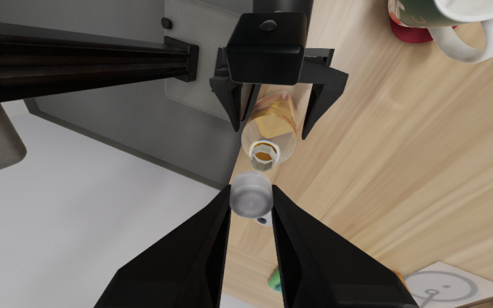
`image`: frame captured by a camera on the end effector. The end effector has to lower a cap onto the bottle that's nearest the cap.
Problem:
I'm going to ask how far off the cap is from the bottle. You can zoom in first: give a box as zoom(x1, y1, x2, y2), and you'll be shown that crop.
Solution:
zoom(200, 140, 300, 240)
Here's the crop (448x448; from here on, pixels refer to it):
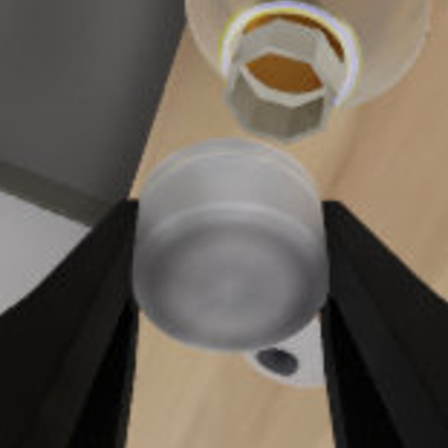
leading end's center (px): (229, 215)
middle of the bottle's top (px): (278, 97)
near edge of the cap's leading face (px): (249, 139)
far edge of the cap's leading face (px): (211, 283)
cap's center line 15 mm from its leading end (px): (230, 282)
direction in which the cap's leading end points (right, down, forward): [0.02, -0.46, 0.89]
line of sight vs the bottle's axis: 33.5°
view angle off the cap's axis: 39.1°
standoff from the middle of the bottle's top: 37.3 mm
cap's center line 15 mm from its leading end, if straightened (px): (207, 284)
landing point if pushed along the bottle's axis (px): (267, 94)
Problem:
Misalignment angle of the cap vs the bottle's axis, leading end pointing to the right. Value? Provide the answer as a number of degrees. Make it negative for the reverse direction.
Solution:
-11.6
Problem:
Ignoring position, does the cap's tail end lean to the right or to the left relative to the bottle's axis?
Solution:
right
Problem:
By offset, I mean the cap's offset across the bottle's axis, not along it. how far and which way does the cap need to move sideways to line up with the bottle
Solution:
2.3 mm right
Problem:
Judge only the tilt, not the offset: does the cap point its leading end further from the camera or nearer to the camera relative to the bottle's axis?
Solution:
further
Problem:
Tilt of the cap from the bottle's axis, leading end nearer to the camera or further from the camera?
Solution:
further
